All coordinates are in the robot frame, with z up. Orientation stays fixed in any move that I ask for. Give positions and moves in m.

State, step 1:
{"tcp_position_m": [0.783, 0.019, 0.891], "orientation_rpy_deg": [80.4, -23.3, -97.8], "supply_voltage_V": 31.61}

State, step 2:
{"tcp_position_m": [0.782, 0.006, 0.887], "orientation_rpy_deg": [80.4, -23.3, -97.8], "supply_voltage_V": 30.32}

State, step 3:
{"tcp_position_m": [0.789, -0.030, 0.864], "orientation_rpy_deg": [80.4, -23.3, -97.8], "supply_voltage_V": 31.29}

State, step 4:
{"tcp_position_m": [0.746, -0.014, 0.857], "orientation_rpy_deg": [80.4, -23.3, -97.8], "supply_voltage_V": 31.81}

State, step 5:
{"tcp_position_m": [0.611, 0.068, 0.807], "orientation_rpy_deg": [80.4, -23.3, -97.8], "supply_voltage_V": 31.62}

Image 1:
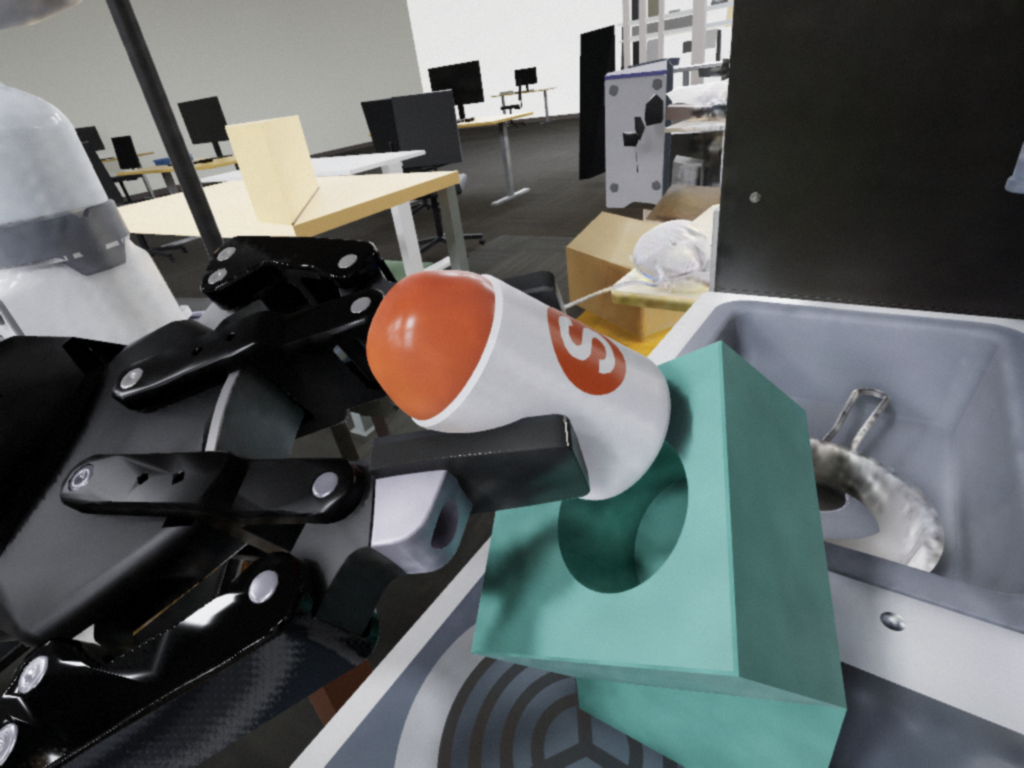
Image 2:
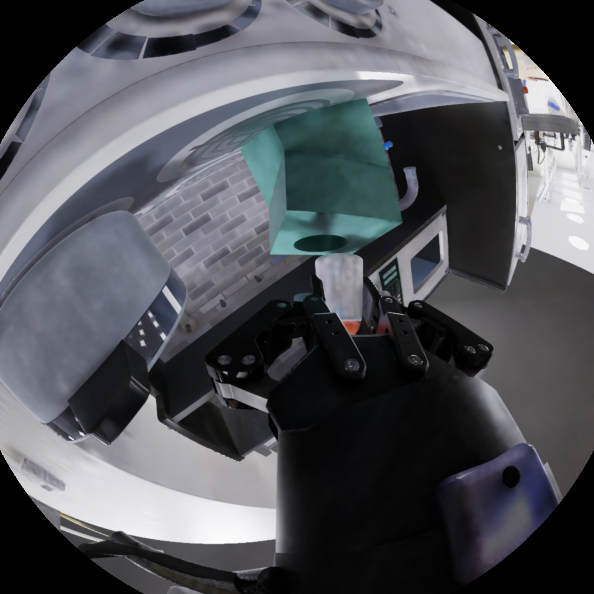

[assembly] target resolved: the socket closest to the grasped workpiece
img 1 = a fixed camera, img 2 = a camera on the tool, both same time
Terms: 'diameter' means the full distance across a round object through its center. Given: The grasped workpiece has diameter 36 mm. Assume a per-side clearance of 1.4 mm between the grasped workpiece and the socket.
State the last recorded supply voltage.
31.62 V
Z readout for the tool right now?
0.807
